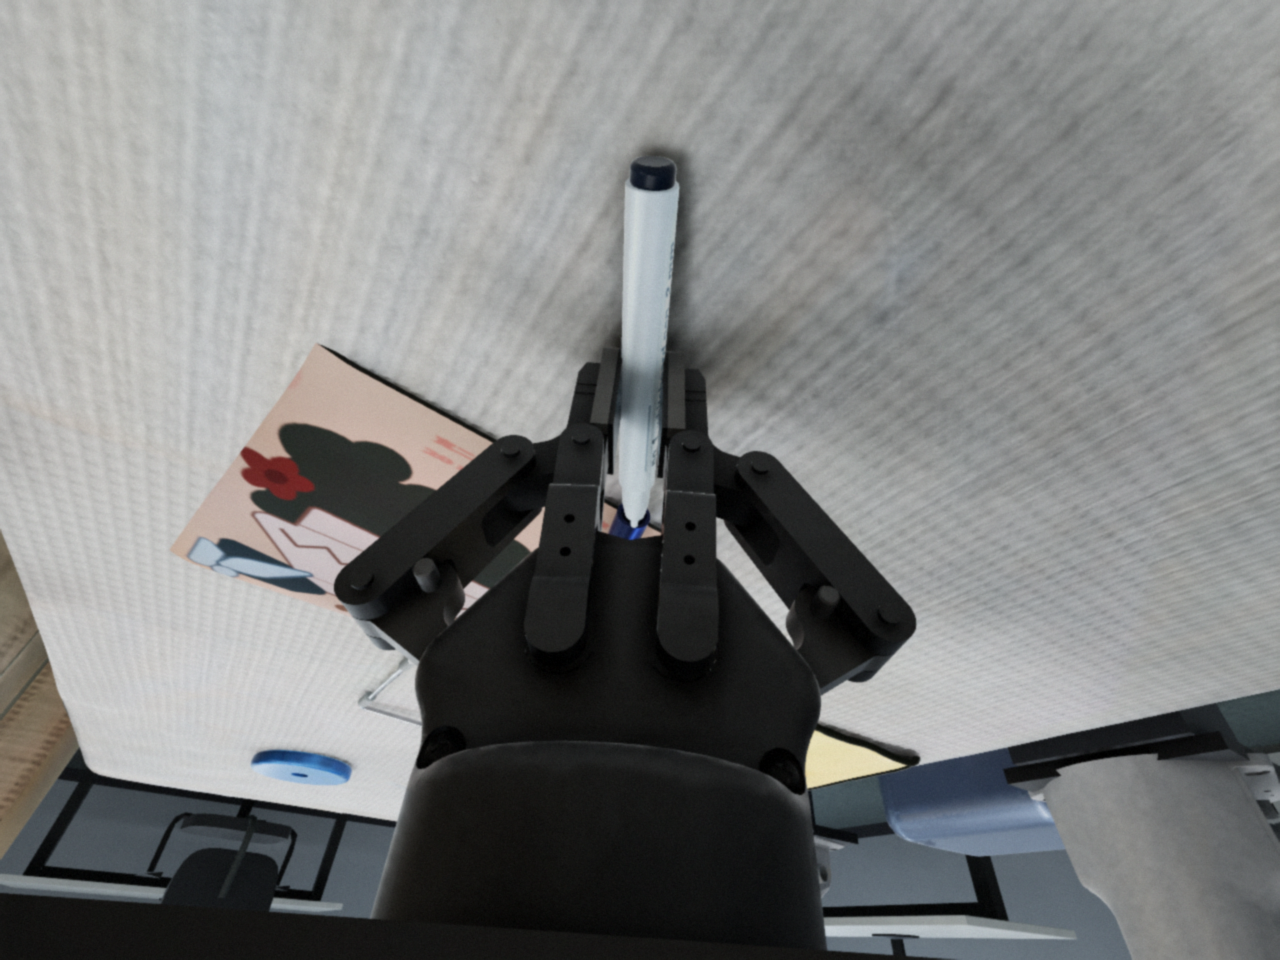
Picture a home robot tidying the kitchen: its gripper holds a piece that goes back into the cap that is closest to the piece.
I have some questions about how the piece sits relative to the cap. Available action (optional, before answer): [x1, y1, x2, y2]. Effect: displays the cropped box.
[580, 470, 700, 590]
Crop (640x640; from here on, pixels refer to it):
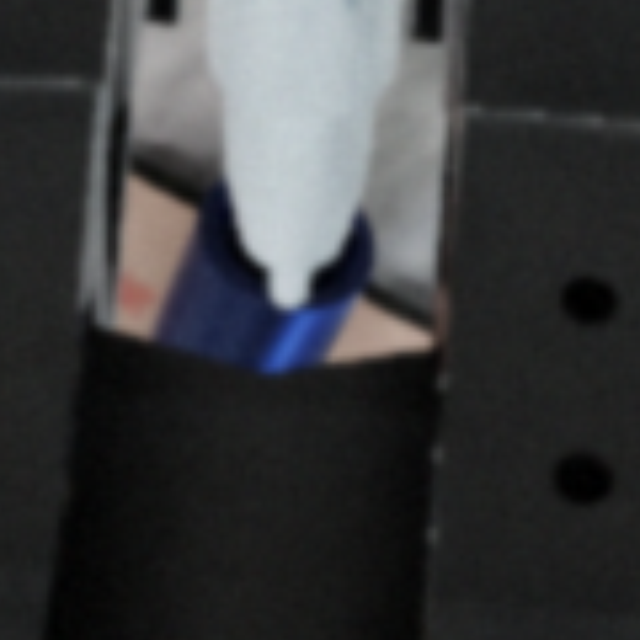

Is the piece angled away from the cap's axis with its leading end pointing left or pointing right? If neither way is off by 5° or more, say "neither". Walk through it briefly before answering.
Leading end at (289, 293)
20 mm back along its center line: (298, 116)
If it were straight, that would be at (361, 138)
The difference has a component of 66.4 px left
At about 13.65 px/mm, that's 66.4 / 13.65 = 4.9 mm
Its rear end leans asin(4.9 / 20) = 14° that way, so its leading end points right
Answer: right

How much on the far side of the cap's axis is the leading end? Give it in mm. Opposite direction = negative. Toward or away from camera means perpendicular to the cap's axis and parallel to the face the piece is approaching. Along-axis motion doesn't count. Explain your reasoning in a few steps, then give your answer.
Leading end at (289, 293), cap at (288, 233)
Gap along the axis ≈ 3.1 mm
Pushed straight in, it lands at (279, 315)
Its miss has a component of 78.9 px toward the camera
Scale that way ≈ 9.78 px/mm
Offset = 78.9 / 9.78 = 8.1 mm
Answer: -8.1
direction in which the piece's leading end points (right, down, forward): [-0.04, 0.71, 0.71]
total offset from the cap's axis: 8.3 mm
